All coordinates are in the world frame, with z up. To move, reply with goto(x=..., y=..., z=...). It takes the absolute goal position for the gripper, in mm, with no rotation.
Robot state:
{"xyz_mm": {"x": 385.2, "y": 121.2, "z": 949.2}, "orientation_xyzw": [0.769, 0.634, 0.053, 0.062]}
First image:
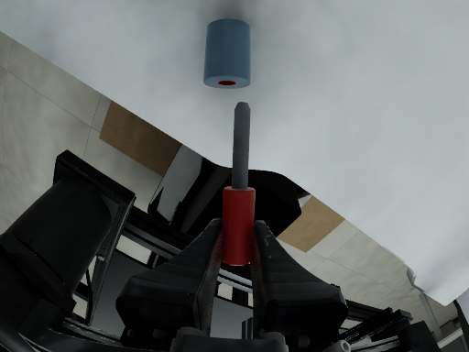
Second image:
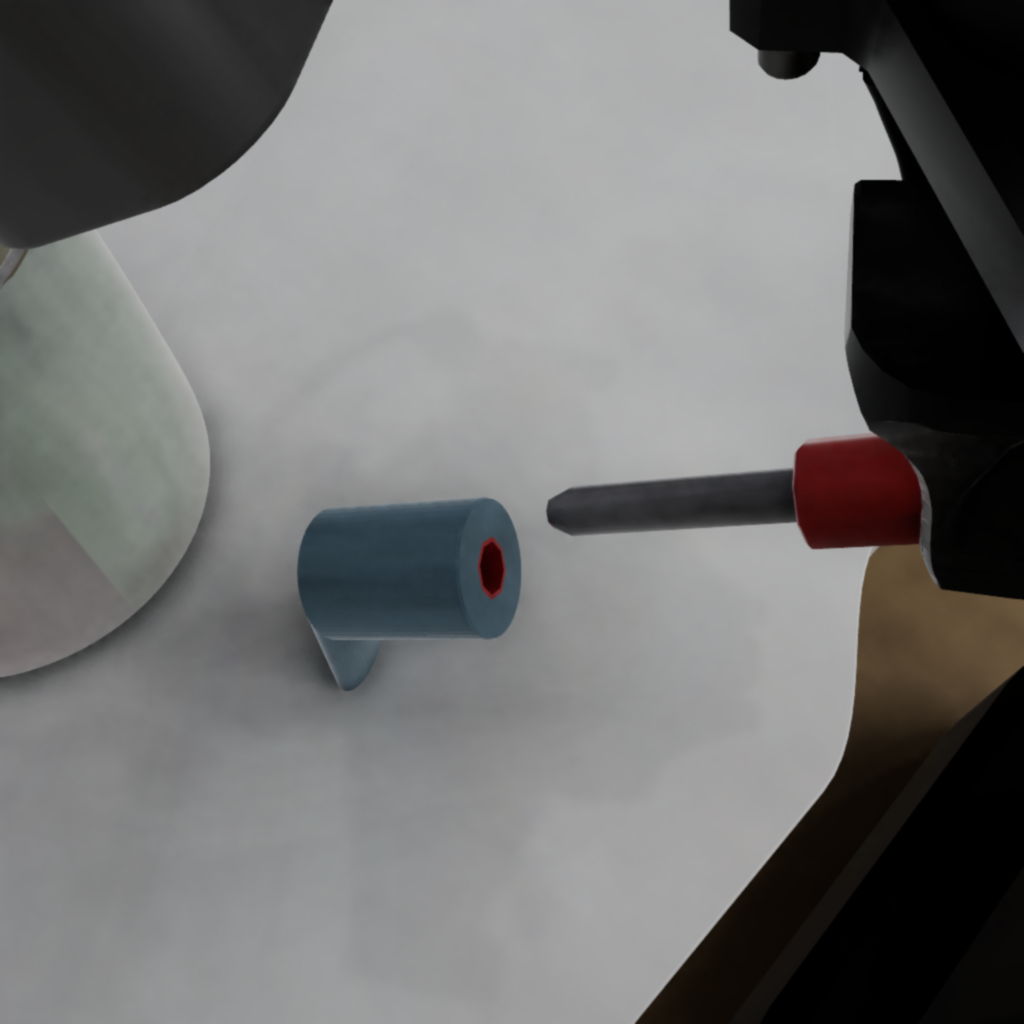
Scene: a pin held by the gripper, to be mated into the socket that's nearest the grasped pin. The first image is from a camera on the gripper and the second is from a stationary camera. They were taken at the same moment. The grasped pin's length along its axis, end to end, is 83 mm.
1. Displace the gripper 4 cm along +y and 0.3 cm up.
goto(x=385.2, y=161.2, z=952.2)
